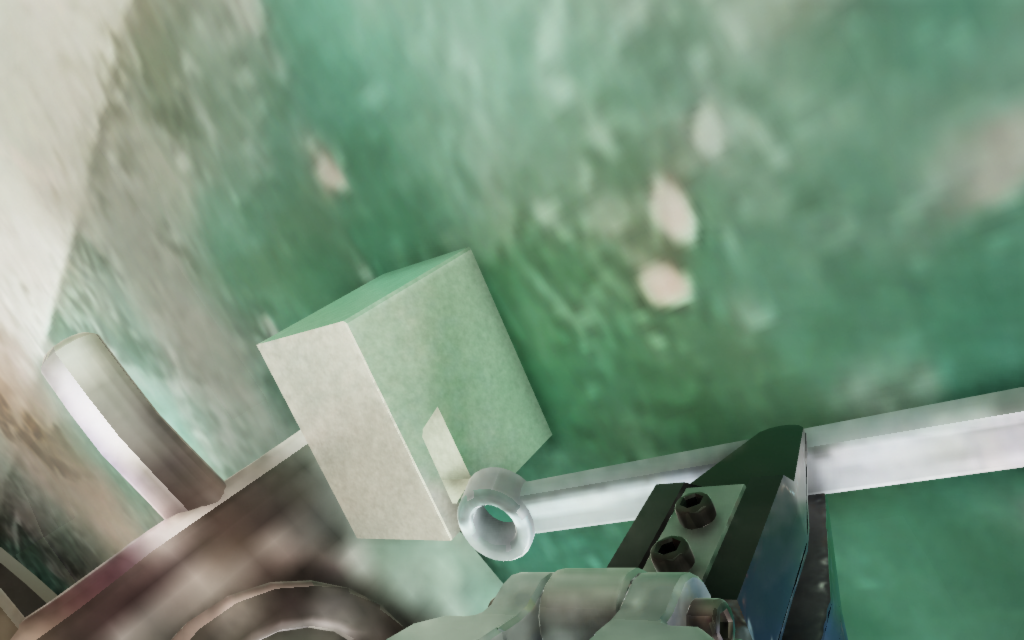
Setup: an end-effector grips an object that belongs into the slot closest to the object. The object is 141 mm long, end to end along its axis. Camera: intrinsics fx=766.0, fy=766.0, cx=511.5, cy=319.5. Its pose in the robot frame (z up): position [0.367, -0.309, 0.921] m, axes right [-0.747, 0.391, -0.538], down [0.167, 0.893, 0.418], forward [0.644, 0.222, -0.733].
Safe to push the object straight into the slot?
No. Swing the object's back end 7 degrees toward the bottom of the picture and 11 degrees toward the viewer, pivoting on its leading end. Move the object 15 mm toward the top of the picture and 3 mm toward the viewer. Then guide it straight in.
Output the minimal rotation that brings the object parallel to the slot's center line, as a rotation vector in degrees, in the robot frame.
[0, 13, 0]
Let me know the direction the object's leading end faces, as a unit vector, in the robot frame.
[0.98, -0.01, 0.22]
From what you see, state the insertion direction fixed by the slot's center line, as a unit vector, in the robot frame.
[1.00, 0.00, 0.00]
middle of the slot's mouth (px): x=445, y=456
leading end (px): x=464, y=522
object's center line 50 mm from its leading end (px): x=671, y=490
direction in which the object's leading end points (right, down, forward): [-0.85, 0.25, 0.47]
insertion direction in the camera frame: [-0.75, 0.17, 0.64]
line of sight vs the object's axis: 56 degrees
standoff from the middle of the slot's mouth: 2 mm
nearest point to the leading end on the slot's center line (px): x=452, y=455
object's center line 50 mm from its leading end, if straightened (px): x=654, y=522
